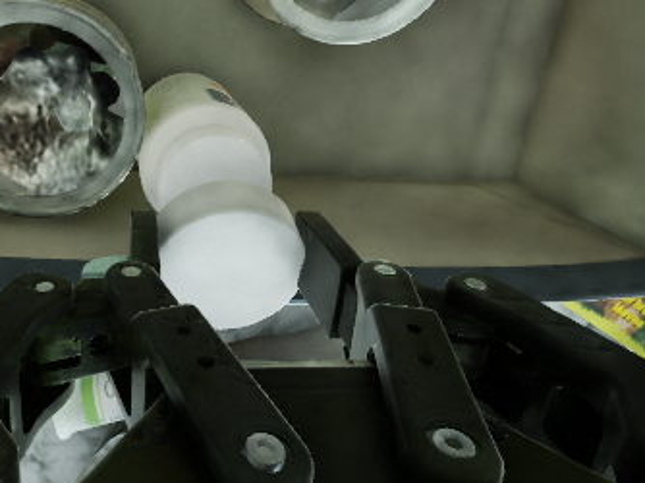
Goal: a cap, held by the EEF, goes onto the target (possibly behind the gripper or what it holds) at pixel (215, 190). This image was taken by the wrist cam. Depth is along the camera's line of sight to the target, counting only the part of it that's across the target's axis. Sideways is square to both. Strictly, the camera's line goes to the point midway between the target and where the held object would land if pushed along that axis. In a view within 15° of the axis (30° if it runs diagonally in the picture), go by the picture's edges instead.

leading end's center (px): (221, 242)
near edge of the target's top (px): (194, 139)
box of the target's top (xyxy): [158, 136, 272, 241]
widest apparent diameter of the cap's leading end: 148 px
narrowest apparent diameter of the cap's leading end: 114 px
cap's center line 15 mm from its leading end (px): (228, 273)
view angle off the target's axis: 24 deg
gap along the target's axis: 25 mm
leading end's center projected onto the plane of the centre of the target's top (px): (208, 210)
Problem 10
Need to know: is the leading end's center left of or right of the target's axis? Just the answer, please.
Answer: left
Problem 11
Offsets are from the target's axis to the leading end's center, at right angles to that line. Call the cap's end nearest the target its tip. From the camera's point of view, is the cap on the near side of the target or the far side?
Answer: The far side.
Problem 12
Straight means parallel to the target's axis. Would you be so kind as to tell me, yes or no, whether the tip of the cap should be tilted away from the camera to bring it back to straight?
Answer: Yes
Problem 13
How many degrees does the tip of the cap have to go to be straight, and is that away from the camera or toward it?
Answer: 10°, away from the camera
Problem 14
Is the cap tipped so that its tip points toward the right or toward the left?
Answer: Its tip points toward the right.
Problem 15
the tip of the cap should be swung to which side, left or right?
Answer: left
